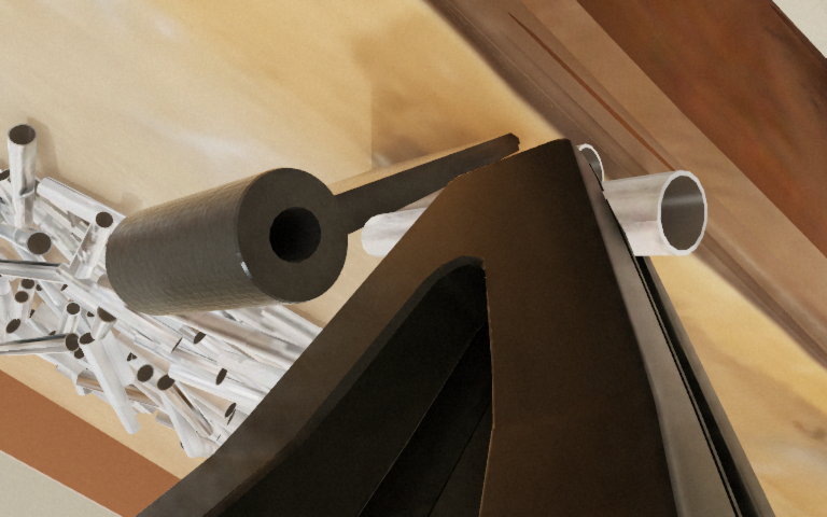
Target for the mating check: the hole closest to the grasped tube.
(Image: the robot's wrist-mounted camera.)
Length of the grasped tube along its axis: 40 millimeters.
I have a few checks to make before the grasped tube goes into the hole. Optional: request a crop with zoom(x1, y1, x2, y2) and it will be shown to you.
zoom(200, 110, 430, 340)
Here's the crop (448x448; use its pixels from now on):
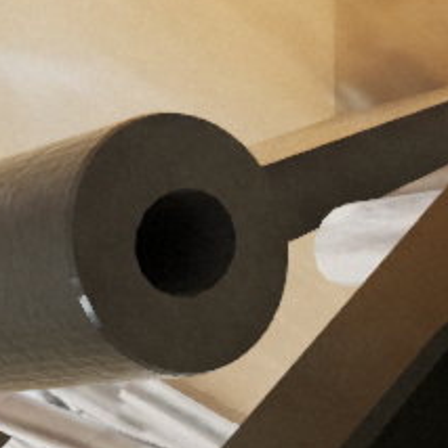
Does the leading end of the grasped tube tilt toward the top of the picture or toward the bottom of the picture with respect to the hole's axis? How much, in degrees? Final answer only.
3° up
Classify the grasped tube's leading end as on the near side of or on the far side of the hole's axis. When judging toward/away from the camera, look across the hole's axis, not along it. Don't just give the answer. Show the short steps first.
Leading end at (351, 244), hole at (186, 242)
Gap along the axis ≈ 12.8 mm
Pushed straight in, it lands at (225, 266)
Its miss has a component of 33.1 px to the far side
Scale that way ≈ 11.85 px/mm
Offset = 33.1 / 11.85 = 2.8 mm
Answer: far side
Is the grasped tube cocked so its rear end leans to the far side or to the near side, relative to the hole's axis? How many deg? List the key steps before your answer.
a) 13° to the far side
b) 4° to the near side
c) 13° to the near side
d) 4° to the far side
If it were straight, the grasped tube would be seen about 43° from end-on
It's seen about 39° from end-on
Its rear end leans 43 - 39 = 4° to the near side, so its leading end points to the far side
Answer: b
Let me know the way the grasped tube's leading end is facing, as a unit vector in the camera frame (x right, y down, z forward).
[-0.66, 0.03, 0.75]
